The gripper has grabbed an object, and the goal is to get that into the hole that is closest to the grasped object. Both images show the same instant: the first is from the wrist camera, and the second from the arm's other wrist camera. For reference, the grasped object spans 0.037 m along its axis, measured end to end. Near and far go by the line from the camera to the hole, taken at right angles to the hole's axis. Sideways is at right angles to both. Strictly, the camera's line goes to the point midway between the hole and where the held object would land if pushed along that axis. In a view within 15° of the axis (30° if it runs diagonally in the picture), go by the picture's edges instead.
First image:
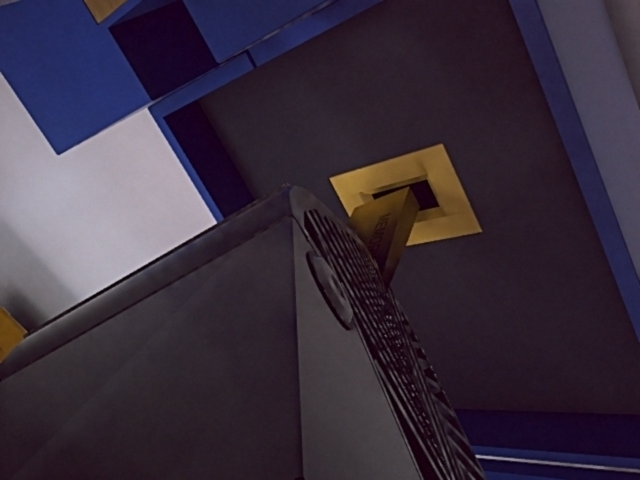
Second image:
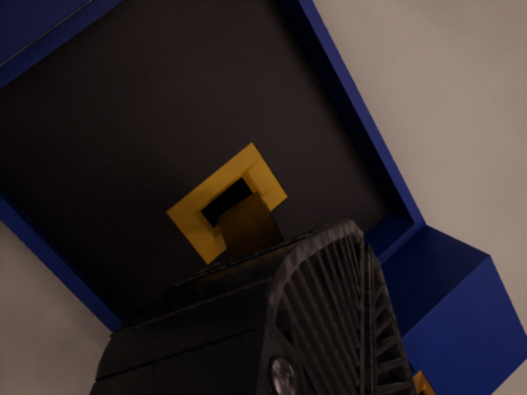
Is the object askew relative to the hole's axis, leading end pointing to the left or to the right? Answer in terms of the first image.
Left
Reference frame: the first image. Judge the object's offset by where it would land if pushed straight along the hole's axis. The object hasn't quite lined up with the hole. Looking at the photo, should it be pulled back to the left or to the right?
It should be pulled back to the right.
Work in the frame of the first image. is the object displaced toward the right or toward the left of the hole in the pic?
toward the left
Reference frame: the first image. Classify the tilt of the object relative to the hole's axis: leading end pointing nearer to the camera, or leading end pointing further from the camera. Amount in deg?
13° further
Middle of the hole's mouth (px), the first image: (401, 204)
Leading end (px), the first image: (386, 207)
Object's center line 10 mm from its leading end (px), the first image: (375, 233)
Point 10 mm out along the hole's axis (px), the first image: (377, 232)
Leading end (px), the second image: (241, 211)
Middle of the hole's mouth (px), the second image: (229, 204)
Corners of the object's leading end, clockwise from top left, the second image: (216, 217), (257, 190), (266, 204), (226, 231)
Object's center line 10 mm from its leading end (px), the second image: (249, 231)
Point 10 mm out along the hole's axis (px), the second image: (247, 217)
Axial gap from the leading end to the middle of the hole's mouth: 3 mm
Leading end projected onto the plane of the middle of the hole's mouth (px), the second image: (235, 206)
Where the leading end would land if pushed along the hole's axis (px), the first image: (394, 198)
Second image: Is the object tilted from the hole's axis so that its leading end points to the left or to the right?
Right
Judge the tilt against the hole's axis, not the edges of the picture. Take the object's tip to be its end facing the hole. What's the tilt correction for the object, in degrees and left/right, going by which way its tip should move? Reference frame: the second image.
14° left
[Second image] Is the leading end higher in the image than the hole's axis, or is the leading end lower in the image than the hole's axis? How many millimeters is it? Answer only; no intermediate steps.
1 mm lower
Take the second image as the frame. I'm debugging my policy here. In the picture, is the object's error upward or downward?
Downward
